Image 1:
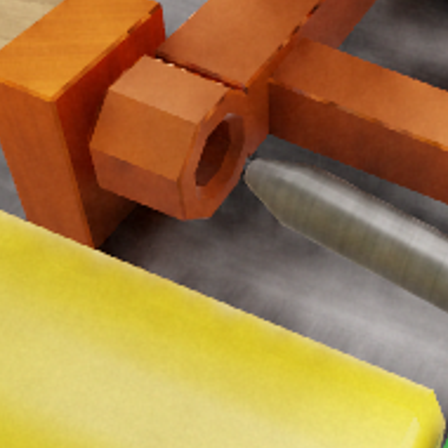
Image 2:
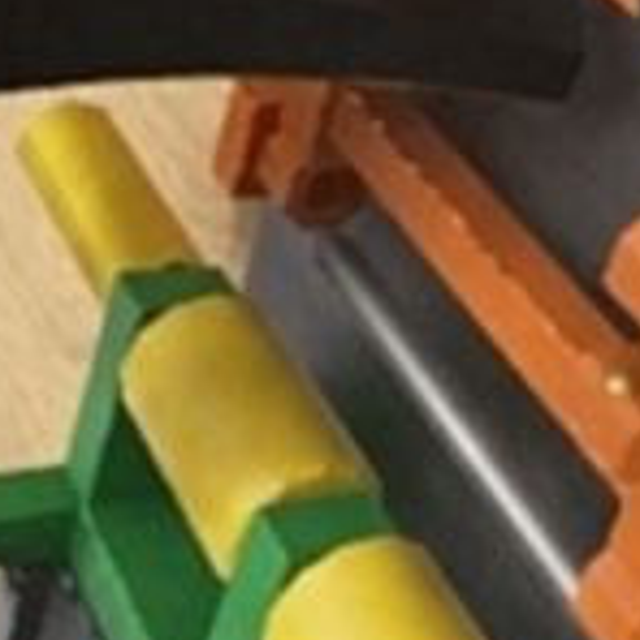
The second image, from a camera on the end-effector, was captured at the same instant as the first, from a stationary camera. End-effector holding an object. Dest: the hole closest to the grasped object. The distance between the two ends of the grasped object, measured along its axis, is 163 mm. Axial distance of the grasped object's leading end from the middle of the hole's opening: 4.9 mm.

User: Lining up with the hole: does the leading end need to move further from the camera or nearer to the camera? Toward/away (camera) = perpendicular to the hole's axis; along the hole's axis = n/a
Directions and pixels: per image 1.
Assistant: further

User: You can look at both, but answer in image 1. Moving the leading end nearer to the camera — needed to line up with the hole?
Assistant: no

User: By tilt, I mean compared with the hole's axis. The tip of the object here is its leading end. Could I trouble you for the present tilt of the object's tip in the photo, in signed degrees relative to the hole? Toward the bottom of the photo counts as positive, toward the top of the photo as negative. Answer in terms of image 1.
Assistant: -6°

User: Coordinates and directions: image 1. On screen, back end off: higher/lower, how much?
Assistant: Lower, 6°
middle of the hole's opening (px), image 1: (219, 157)
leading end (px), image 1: (250, 169)
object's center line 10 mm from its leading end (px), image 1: (347, 220)
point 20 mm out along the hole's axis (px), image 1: (412, 233)
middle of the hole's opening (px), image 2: (331, 192)
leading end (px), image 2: (319, 231)
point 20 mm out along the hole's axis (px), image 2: (399, 279)
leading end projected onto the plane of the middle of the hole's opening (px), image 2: (303, 210)
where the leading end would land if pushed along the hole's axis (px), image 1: (201, 149)

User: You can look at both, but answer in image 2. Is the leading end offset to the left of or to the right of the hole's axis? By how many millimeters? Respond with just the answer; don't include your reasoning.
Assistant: left, 4.4 mm
